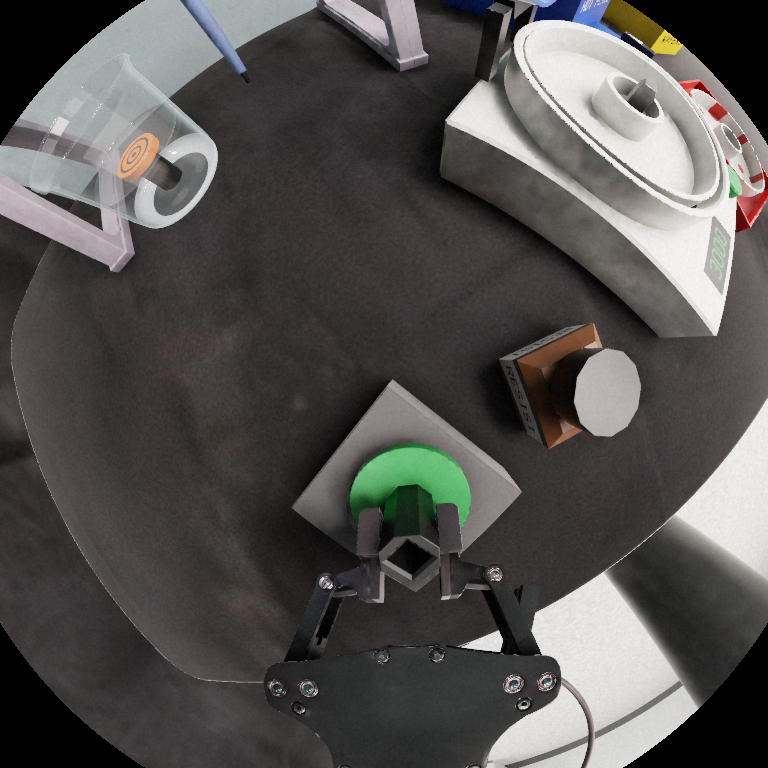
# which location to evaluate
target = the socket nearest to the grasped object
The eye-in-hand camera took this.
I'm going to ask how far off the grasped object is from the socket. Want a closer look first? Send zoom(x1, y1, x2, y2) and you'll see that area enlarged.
zoom(290, 360, 530, 600)
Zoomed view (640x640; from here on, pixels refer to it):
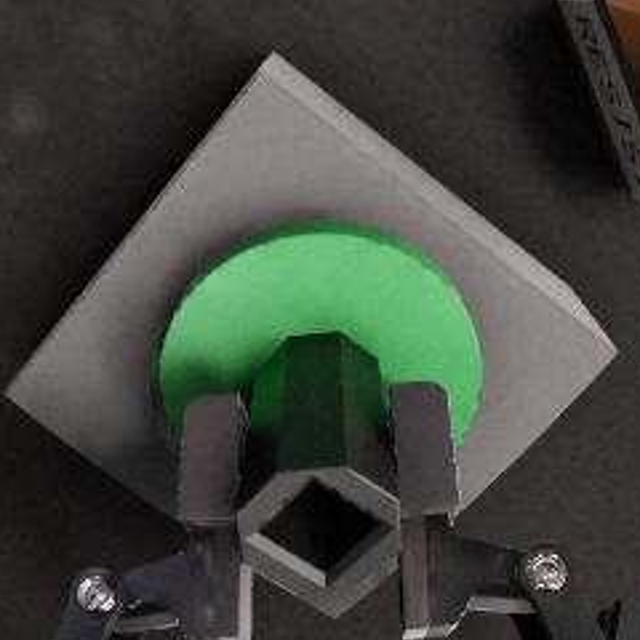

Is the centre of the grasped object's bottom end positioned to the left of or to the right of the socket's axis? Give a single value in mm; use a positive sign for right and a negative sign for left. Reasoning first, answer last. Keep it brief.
Leading end at (320, 365), socket at (301, 399)
Gap along the axis ≈ 4.3 mm
Pushed straight in, it lands at (320, 355)
Its miss has a component of 16.1 px right
Scale that way ≈ 5.53 px/mm
Offset = 16.1 / 5.53 = 2.9 mm
Answer: 2.9

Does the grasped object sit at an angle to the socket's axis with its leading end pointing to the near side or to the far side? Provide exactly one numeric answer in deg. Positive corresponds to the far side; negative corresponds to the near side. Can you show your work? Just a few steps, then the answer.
If it were straight, the grasped object would be seen about 26° from end-on
It's seen about 27° from end-on
Its tail end leans 27 - 26 = 1° to the far side, so its leading end points to the near side
Answer: -1

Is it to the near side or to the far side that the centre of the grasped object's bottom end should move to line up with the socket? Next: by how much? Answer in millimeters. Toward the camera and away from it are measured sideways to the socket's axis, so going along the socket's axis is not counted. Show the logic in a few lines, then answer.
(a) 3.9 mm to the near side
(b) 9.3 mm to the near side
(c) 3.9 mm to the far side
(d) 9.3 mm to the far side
Leading end at (320, 365), socket at (301, 399)
Gap along the axis ≈ 4.3 mm
Pushed straight in, it lands at (320, 355)
Its miss has a component of 44.9 px to the near side
Scale that way ≈ 4.83 px/mm
Offset = 44.9 / 4.83 = 9.3 mm
Answer: d
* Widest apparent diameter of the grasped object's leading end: 306 px
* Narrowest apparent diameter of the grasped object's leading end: 268 px
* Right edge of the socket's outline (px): (454, 404)
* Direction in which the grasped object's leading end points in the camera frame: [0.08, -0.10, 0.99]
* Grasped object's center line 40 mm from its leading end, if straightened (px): (314, 495)
